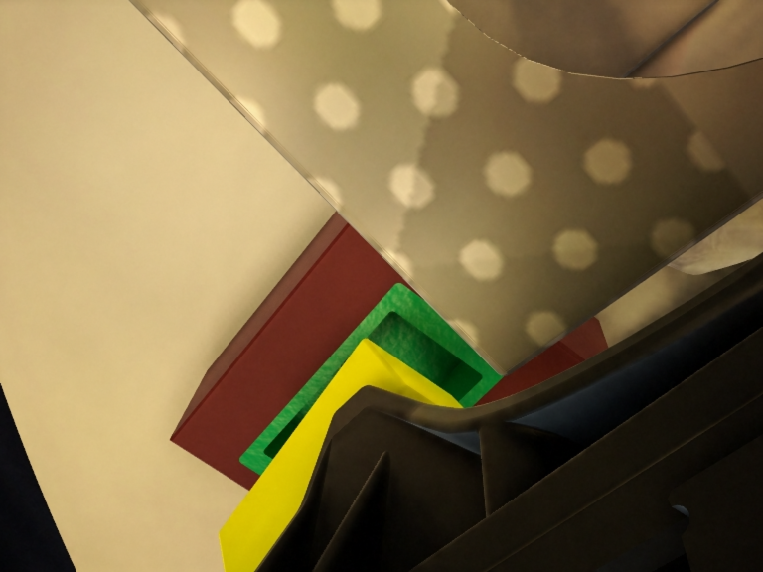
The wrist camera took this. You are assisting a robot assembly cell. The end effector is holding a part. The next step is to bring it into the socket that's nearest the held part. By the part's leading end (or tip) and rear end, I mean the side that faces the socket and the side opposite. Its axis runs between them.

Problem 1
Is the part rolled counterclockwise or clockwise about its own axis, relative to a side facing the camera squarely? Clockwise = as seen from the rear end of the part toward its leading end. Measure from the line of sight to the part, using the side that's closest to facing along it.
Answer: Counterclockwise

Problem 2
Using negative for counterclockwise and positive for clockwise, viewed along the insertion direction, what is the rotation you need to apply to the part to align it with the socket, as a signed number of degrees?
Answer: -2°

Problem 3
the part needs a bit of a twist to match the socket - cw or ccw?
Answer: ccw

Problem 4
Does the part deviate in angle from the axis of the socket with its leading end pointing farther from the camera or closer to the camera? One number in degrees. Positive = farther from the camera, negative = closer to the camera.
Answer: 15

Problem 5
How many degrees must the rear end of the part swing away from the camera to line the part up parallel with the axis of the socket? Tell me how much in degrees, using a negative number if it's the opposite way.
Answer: 15

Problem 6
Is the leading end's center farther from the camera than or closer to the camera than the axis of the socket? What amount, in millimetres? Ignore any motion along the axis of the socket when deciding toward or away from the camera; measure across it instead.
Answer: Closer, 2.4 mm

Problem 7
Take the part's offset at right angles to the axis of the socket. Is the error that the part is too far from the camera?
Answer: No

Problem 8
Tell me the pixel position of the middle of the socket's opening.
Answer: (368, 416)

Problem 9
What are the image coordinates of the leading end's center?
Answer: (337, 462)

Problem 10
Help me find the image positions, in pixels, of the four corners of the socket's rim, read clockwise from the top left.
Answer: (391, 309), (484, 376), (348, 508), (262, 452)

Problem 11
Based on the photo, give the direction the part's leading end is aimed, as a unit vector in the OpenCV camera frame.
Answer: [-0.29, -0.26, 0.92]

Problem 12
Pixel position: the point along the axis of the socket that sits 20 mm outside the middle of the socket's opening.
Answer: (360, 463)

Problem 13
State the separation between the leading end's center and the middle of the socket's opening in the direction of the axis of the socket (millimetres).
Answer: 24.4 mm

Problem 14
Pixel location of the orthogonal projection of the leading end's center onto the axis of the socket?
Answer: (358, 474)

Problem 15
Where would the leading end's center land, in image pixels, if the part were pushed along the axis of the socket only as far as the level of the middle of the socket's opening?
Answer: (350, 405)
